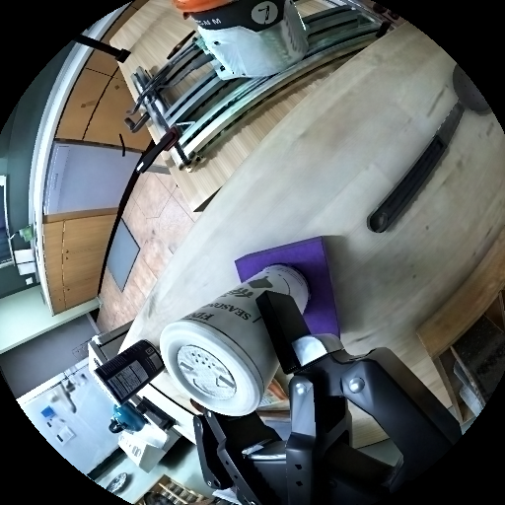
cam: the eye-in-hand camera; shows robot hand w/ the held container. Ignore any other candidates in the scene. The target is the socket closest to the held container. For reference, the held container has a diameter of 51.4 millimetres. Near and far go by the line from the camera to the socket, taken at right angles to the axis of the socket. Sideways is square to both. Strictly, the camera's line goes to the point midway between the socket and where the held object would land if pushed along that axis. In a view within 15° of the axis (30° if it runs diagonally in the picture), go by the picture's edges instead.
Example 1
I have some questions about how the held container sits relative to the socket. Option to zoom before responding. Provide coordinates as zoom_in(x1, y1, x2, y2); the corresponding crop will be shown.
zoom_in(110, 200, 330, 420)
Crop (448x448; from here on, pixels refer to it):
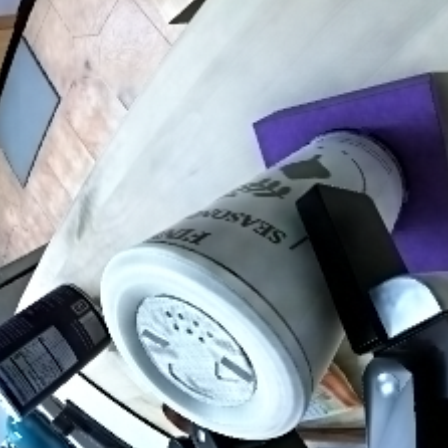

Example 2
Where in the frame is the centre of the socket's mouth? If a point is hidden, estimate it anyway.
[349, 185]

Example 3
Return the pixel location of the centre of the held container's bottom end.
[346, 189]

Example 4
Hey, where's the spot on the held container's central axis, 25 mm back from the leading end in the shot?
[327, 210]

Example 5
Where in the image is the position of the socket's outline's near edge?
[378, 136]

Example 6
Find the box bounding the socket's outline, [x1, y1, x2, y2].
[294, 127, 408, 236]

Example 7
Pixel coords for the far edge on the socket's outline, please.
[323, 227]

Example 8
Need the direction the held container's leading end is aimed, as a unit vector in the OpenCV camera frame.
[0.40, -0.13, 0.90]

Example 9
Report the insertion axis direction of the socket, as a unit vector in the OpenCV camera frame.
[0.36, -0.20, 0.91]

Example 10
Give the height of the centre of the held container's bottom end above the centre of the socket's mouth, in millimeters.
6 mm

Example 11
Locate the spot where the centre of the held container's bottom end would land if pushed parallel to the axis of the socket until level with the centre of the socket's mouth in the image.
[349, 183]

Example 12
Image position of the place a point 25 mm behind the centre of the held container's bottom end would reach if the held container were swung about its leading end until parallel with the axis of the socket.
[330, 215]

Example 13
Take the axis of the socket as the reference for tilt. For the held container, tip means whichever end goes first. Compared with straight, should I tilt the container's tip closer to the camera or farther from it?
Closer to the camera.

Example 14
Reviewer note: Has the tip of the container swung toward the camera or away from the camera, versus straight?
The tip has swung 2° away from the camera.

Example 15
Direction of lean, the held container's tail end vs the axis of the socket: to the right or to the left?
left

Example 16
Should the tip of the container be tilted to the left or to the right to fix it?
The tip should be tilted to the left.
